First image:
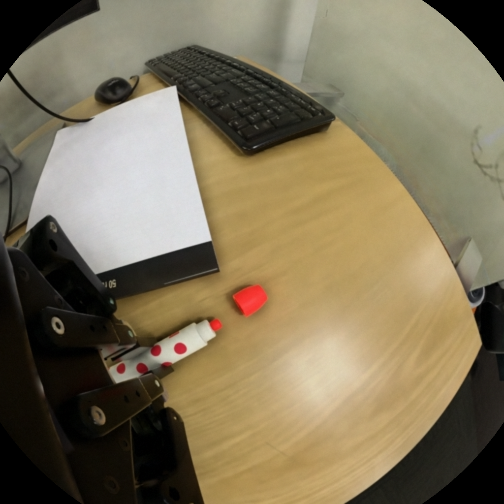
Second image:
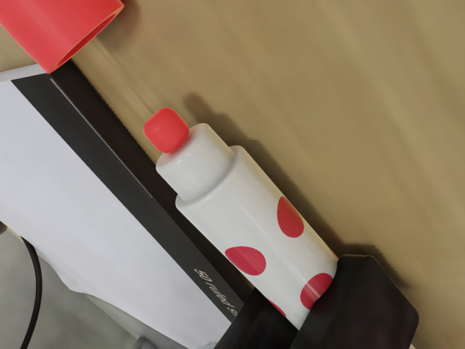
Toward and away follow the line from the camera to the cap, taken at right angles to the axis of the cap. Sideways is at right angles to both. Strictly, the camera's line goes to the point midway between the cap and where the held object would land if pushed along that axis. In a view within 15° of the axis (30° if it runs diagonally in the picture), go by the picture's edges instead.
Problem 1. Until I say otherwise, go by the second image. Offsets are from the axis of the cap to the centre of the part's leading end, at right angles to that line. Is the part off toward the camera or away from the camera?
toward the camera
